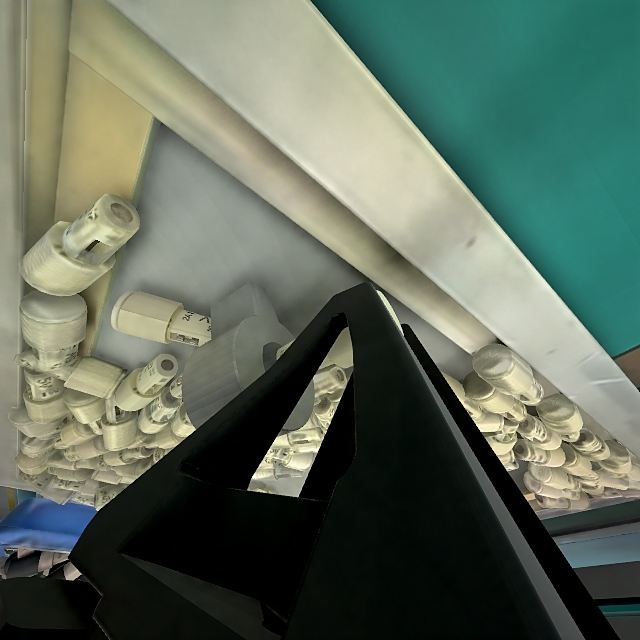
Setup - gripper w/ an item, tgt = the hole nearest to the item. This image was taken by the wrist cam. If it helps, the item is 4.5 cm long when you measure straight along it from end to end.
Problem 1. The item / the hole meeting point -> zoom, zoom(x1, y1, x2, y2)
zoom(180, 250, 420, 490)
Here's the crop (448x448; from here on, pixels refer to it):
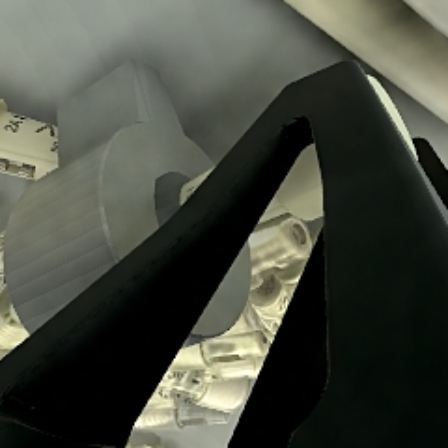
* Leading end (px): (198, 215)
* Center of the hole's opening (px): (188, 219)
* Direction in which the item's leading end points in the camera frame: [-0.80, 0.44, 0.41]
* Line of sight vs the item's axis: 55°
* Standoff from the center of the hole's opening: 2 mm
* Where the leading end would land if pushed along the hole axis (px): (189, 219)
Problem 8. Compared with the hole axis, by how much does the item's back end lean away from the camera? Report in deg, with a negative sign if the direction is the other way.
-3
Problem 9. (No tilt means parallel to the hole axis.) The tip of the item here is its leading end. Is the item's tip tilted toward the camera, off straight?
No.
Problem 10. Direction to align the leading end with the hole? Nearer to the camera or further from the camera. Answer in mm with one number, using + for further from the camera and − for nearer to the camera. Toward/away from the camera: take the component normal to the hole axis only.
0
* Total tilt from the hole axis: 3°
